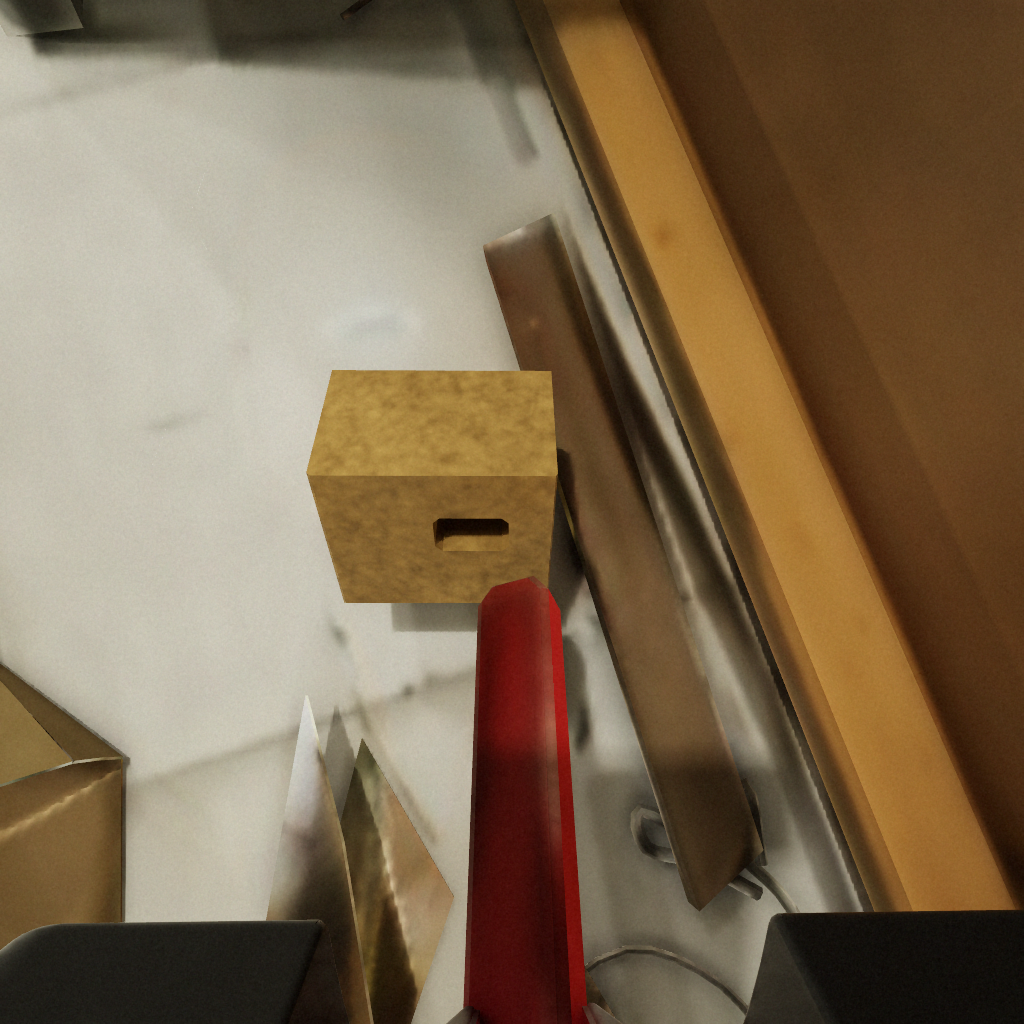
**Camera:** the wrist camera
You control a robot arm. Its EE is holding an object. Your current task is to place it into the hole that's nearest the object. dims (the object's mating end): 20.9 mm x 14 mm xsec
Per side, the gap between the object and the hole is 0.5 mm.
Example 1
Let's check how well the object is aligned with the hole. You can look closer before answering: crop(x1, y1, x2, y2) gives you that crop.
crop(310, 470, 730, 890)
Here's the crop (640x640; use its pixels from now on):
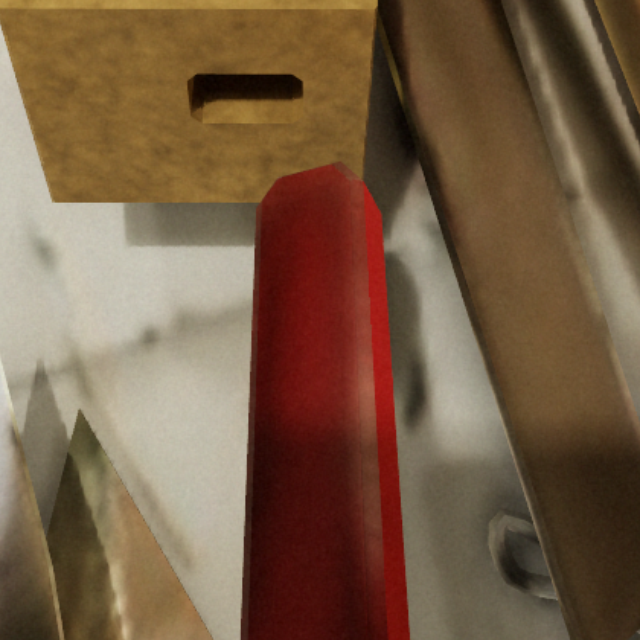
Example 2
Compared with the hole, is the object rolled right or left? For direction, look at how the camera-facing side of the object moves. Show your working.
Across its leading end, its midline runs from [283, 194] to [355, 176]
Matched to the hole, that would run from [280, 185] to [357, 185]
So it's rolled about 22° left
Final answer: left
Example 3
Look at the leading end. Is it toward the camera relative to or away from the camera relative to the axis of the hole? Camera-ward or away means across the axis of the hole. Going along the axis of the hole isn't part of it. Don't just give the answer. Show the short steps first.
Leading end at [318, 185], hole at [245, 99]
Gap along the axis ≈ 16.1 mm
Pushed straight in, it lands at [317, 118]
Its miss has a component of 17.8 px away from the camera
Scale that way ≈ 3.23 px/mm
Offset = 17.8 / 3.23 = 5.5 mm
Final answer: away
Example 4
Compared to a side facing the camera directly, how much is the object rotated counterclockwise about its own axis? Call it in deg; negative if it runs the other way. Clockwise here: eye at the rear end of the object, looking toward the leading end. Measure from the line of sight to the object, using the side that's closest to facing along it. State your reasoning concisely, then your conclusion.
Across its leading end, its midline runs from [283, 194] to [355, 176]
Square to the camera, that would run from [280, 185] to [357, 185]
So it's rolled about 21° counterclockwise
Final answer: 21
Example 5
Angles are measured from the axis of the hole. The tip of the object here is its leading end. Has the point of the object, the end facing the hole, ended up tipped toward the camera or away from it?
Away from it
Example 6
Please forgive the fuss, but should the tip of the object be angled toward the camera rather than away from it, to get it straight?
Yes
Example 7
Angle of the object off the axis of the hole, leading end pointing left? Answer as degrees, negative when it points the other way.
-1
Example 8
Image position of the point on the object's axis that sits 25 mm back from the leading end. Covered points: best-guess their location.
[319, 298]
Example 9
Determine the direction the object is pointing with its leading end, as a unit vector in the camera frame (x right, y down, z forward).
[0.00, -0.69, 0.72]
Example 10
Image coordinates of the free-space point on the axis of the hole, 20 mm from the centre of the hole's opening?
[242, 185]
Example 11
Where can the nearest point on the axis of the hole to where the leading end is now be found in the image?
[242, 167]
